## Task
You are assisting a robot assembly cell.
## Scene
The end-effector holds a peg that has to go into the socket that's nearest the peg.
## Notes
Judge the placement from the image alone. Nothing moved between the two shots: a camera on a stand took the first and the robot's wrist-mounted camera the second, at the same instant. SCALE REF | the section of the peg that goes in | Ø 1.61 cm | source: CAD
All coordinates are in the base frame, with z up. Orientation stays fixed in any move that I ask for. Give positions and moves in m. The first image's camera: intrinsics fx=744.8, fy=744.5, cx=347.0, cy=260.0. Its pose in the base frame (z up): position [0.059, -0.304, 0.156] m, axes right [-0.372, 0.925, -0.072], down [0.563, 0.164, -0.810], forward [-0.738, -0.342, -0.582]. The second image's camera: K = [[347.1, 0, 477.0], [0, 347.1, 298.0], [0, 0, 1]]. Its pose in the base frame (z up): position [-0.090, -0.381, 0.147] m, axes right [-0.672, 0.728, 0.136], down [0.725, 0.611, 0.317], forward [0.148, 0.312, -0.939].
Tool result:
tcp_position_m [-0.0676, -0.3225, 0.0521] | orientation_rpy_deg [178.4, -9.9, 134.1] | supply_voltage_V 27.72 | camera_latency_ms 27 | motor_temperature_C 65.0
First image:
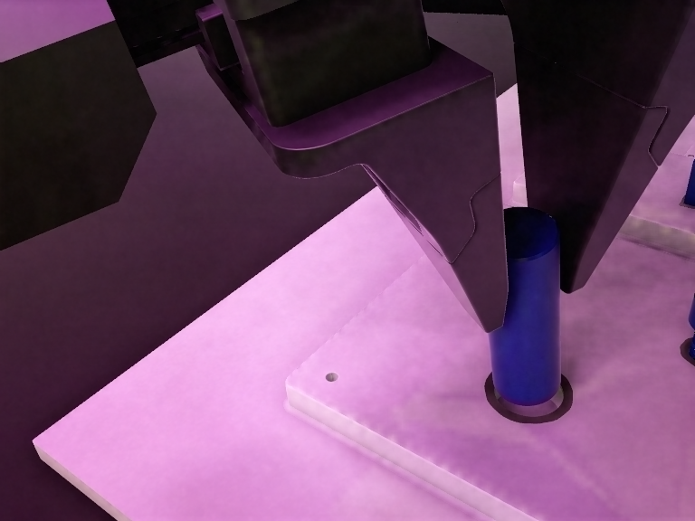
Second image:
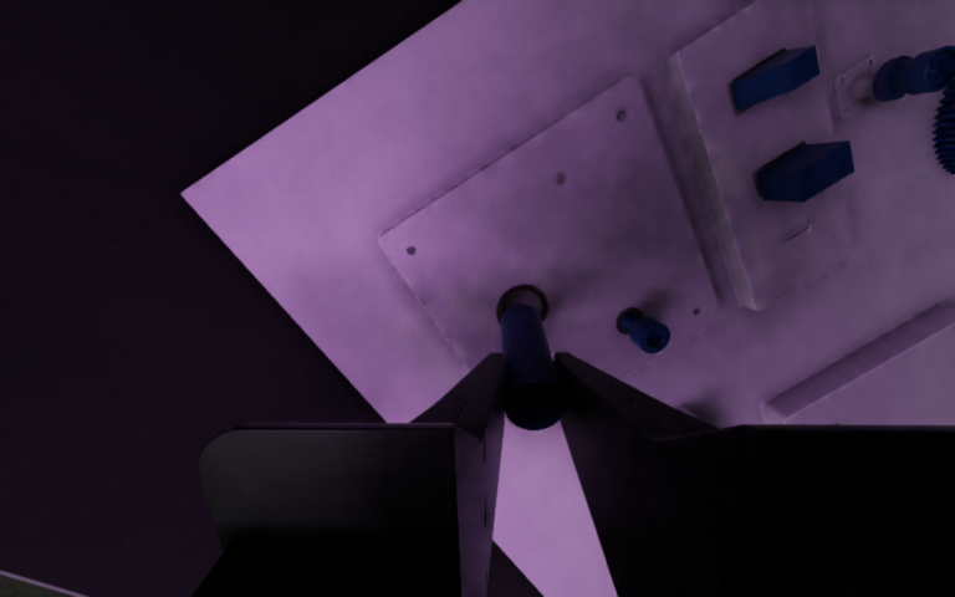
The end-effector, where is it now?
[-0.0676, -0.3225, 0.0521]

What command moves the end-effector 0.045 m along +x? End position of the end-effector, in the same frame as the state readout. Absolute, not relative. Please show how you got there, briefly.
Now at [-0.0676, -0.3225, 0.0521]
Move by [0.0450, 0.0000, 0.0000]
x: -0.0676 + 0.0450 = -0.0226
y: -0.3225 + 0.0000 = -0.3225
z: 0.0521 + 0.0000 = 0.0521
Answer: [-0.0226, -0.3225, 0.0521]

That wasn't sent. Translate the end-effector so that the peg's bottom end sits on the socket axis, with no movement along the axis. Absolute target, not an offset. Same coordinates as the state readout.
[-0.0709, -0.3221, 0.0521]
